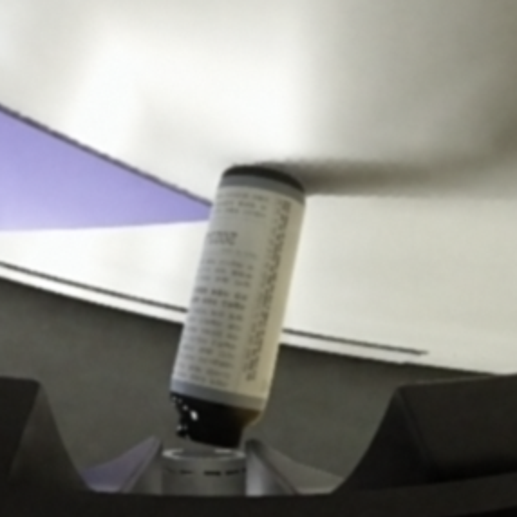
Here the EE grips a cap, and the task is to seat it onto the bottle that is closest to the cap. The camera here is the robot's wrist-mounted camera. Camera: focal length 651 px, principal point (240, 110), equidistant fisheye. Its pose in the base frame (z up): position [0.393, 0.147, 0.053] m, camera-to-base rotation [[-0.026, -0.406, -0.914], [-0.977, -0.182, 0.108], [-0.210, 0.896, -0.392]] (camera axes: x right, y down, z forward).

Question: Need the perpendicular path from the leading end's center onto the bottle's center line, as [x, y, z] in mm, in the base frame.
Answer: [0.4, -0.1, 0.0]

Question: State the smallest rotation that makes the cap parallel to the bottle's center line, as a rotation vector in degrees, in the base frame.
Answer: [-12, 1, 0]

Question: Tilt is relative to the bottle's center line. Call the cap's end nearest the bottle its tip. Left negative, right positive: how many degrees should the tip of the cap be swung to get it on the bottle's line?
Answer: 12°

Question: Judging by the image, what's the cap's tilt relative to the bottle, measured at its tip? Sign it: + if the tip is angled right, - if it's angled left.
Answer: -12°

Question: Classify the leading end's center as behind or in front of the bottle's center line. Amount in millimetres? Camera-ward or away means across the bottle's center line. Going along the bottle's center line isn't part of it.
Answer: Can't tell exactly from this view: probably between 13.0 mm in front and 6.0 mm behind. A closer look or another angle would help.

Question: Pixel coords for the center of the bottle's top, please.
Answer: (207, 441)

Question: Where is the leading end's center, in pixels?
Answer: (204, 454)

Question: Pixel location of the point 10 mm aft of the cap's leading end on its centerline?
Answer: (203, 492)

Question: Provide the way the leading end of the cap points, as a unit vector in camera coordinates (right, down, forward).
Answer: [0.01, -0.92, 0.39]

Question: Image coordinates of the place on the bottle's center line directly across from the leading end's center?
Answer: (204, 454)

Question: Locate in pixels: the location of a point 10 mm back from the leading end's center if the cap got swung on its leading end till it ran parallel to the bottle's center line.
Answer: (195, 491)
